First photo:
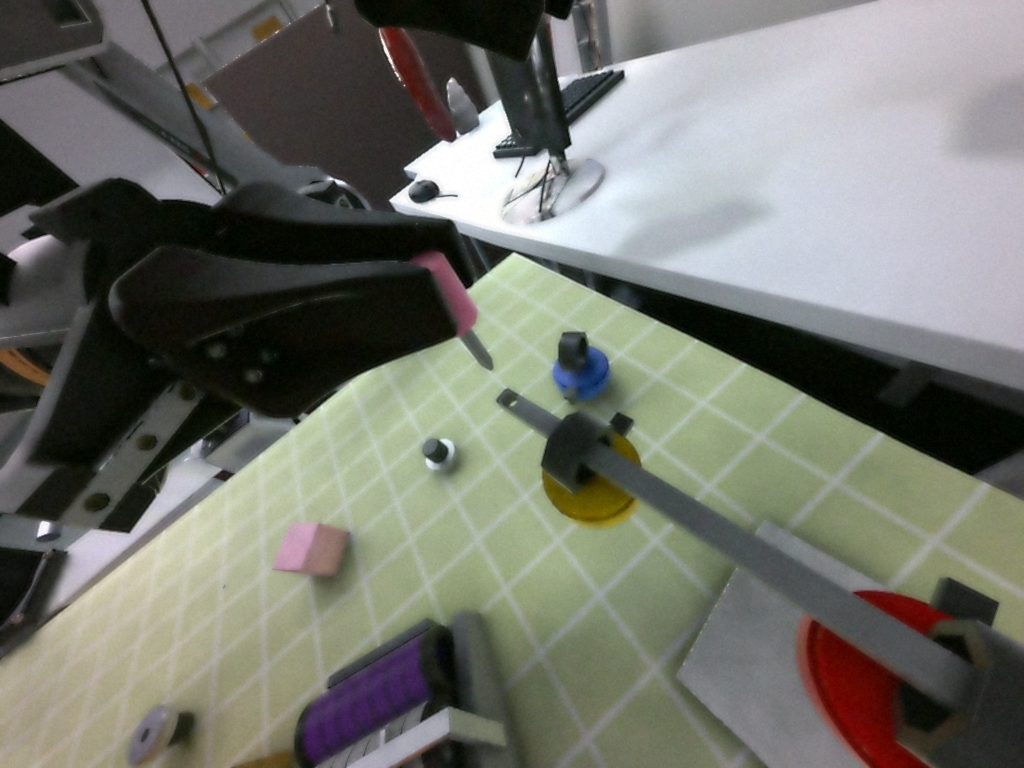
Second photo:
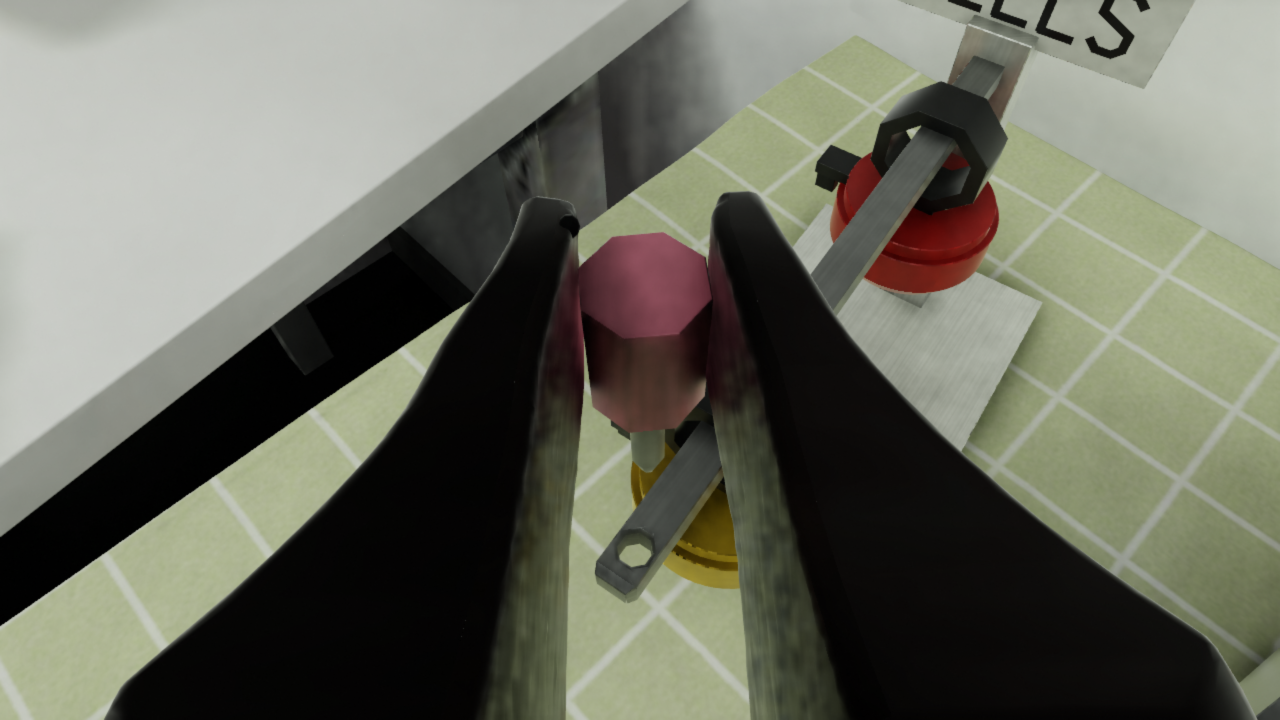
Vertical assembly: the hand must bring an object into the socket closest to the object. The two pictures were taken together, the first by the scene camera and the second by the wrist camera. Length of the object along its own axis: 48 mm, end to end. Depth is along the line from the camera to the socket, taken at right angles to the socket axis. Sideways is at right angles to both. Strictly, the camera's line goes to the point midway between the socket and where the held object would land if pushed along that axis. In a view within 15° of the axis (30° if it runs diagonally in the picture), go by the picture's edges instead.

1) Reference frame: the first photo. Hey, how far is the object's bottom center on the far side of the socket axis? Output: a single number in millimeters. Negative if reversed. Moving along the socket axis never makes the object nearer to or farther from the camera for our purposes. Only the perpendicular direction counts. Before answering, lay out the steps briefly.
The first photo: bottom at [491, 369], socket at [510, 399]
The second photo: bottom at [648, 466], socket at [634, 548]
Let g be the gap along the axis, d the offset away from the first photo's camera, and s the offset to the right in the first photo
s ≈ 1.0 mm
In the first photo it looks 14.1 mm out along the axis: 0.65 g + 0.76 d = 14.1
In the second photo it looks 12.6 mm out along the axis: 0.36 g - 0.53 d + 0.77 s = 12.6
Solving: g = 26.6 mm, d = -4.2 mm
=> -4.2
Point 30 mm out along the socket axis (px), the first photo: [481, 359]
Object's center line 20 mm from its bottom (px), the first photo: [466, 334]
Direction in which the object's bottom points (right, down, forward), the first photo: [0.39, 0.56, 0.73]
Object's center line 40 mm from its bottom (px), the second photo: [645, 323]
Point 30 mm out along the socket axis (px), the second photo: [630, 477]
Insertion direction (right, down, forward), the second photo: [0.02, 0.55, 0.83]
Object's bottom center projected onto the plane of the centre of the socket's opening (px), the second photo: [649, 530]
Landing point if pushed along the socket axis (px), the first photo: [516, 404]
